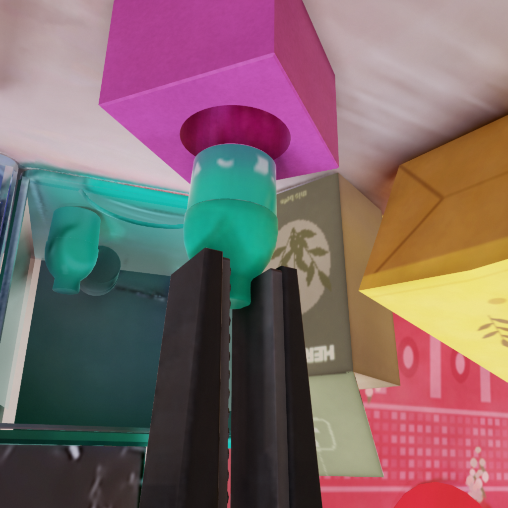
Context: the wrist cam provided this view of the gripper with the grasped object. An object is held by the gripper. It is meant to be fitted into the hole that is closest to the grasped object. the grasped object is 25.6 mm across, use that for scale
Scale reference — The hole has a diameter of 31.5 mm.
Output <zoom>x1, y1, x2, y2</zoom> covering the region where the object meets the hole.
<zoom>100, 60, 360, 320</zoom>
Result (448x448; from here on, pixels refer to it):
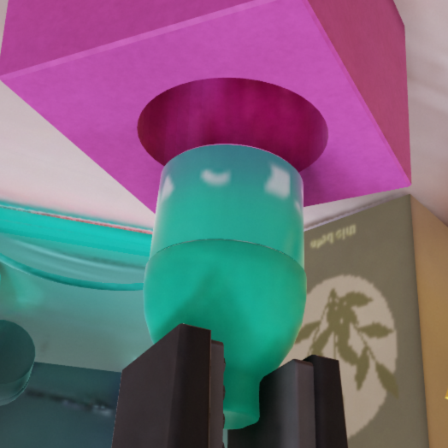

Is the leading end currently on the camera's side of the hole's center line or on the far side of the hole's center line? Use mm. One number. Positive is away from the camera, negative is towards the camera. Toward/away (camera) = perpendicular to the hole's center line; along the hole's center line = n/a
2.8

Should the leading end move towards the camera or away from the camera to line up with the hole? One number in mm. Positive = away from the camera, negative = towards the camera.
-2.8

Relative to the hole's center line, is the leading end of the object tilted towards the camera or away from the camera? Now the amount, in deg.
0°

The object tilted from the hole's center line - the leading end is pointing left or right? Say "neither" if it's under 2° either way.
neither
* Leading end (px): (232, 180)
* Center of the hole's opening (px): (233, 136)
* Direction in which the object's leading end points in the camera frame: [0.04, -0.94, 0.35]
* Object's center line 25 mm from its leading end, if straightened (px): (227, 320)
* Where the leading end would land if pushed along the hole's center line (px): (233, 145)
